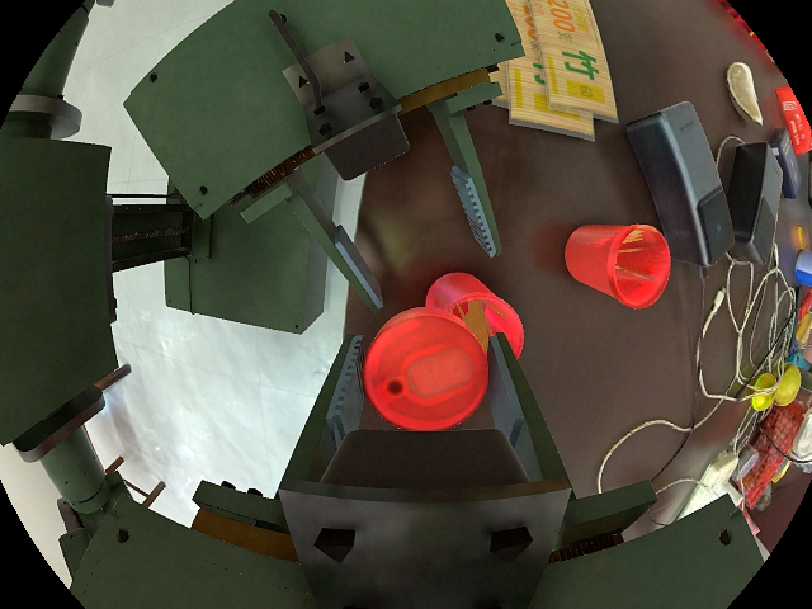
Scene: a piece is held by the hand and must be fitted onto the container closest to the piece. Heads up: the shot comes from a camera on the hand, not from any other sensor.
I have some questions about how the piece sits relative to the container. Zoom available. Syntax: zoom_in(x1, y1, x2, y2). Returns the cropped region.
zoom_in(270, 160, 570, 460)
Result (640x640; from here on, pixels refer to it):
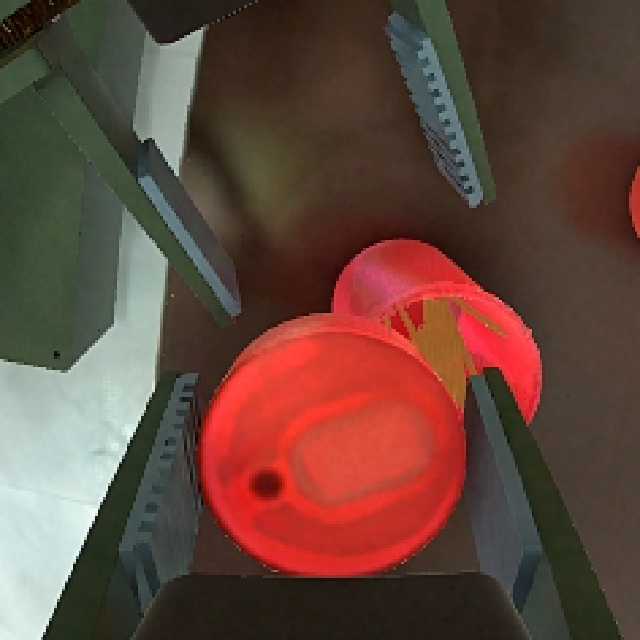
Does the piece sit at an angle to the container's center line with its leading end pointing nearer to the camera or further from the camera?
Further
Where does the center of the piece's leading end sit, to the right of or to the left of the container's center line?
Left
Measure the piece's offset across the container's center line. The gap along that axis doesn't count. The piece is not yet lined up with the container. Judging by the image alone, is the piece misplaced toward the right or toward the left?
Toward the left
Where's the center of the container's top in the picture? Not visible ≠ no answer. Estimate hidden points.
(443, 390)
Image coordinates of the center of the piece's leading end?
(331, 430)
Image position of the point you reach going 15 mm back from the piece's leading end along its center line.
(331, 453)
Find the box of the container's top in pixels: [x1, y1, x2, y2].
[340, 289, 542, 480]
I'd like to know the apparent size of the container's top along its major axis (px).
206
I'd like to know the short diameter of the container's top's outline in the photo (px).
187
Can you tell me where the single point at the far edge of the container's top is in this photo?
(464, 477)
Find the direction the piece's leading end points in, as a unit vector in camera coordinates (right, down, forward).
[0.06, -0.11, 0.99]
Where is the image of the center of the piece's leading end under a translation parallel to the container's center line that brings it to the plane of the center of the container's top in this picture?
(330, 414)
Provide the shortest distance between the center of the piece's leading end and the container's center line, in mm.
26.5
